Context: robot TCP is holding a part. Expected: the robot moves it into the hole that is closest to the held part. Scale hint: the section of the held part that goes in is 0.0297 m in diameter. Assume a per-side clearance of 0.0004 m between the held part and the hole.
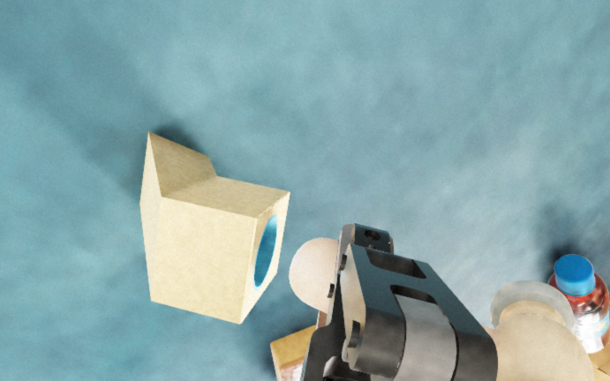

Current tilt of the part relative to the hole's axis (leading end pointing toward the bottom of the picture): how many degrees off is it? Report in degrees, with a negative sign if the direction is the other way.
-10
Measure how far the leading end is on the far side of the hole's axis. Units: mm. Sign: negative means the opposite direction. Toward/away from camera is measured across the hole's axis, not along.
2.4
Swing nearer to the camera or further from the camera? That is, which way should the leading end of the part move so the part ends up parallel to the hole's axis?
Nearer
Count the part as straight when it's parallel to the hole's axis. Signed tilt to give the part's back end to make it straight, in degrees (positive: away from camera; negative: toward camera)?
+3°
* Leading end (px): [293, 259]
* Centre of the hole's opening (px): [266, 252]
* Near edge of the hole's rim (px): [258, 250]
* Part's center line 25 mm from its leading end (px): [346, 282]
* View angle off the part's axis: 79°
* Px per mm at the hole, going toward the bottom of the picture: 2.3
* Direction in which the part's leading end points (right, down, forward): [-0.91, -0.36, 0.22]
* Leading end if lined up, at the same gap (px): [293, 258]
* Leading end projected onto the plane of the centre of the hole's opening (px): [267, 253]
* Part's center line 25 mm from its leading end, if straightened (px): [349, 272]
